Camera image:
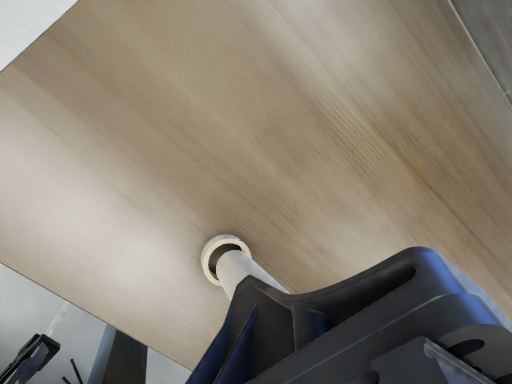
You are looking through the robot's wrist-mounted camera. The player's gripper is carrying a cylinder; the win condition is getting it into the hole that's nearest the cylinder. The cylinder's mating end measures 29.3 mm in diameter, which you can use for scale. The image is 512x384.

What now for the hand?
Tilt the cylinder's rear end 2° down in the image, pivoting on its leading end. Move the cylinder 4 mm left and 3 mm up in the image. Then guide it straight in.
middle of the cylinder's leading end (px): (233, 267)
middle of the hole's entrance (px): (228, 262)
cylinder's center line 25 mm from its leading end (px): (241, 278)
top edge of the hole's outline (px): (228, 243)
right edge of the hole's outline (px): (247, 260)
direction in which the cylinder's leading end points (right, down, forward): [-0.31, -0.04, 0.95]
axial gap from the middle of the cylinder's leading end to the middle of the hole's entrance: 4 mm
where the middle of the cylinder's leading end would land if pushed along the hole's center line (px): (232, 265)
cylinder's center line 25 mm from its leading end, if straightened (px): (242, 279)
